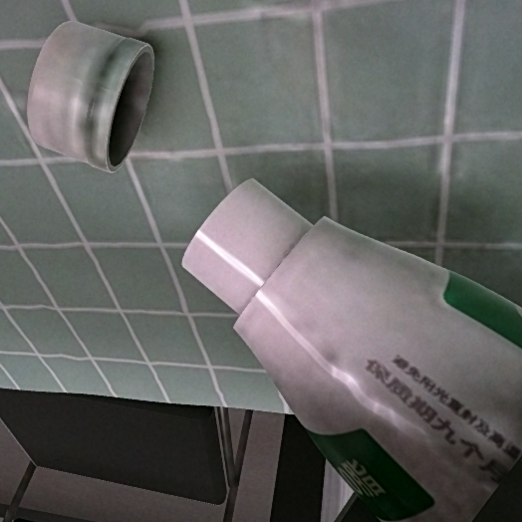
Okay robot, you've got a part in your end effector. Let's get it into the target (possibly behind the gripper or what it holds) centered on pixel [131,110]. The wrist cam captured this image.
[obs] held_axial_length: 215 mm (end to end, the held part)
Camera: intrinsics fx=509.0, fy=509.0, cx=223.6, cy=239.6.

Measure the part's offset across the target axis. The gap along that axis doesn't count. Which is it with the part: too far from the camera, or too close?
Too close to the camera, 13.0 mm.
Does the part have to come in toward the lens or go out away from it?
out
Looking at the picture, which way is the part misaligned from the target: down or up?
Down
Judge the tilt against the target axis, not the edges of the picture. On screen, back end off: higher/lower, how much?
Lower, 18.5°
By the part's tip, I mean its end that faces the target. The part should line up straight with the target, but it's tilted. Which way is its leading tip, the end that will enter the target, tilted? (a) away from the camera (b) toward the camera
a
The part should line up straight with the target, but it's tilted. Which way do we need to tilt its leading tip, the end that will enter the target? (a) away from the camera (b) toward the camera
b
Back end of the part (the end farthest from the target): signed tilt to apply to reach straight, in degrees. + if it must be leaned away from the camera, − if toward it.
13.8°
